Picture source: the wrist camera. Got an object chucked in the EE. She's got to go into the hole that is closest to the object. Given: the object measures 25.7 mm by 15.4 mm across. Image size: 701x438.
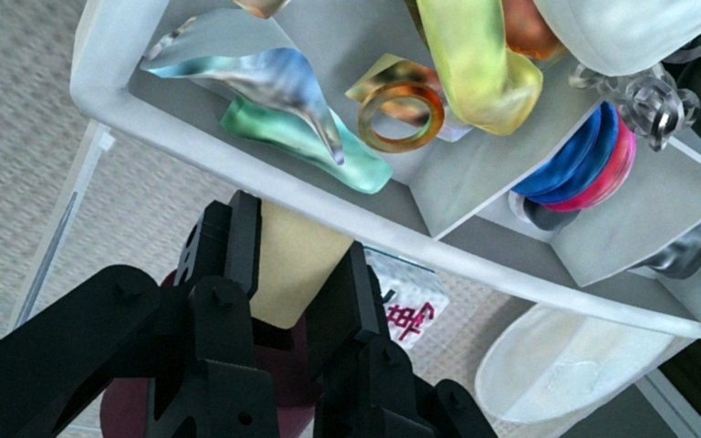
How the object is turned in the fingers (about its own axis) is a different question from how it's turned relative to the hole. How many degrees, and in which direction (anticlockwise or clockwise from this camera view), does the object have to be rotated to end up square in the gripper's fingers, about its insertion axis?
1.9°, anticlockwise
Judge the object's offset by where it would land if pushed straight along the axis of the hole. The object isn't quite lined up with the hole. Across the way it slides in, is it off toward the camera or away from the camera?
toward
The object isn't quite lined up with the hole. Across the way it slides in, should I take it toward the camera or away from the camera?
away
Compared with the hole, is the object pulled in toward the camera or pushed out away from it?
Pulled in
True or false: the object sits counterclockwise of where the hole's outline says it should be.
False.
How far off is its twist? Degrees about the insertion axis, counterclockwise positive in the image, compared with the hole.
-9.3
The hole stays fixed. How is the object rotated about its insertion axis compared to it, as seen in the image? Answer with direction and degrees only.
clockwise 9.3 degrees
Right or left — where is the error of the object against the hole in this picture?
Left
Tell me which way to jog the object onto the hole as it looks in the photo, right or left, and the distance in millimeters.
Right, 4.5 millimeters
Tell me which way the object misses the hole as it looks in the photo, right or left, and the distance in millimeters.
Left, 4.5 millimeters
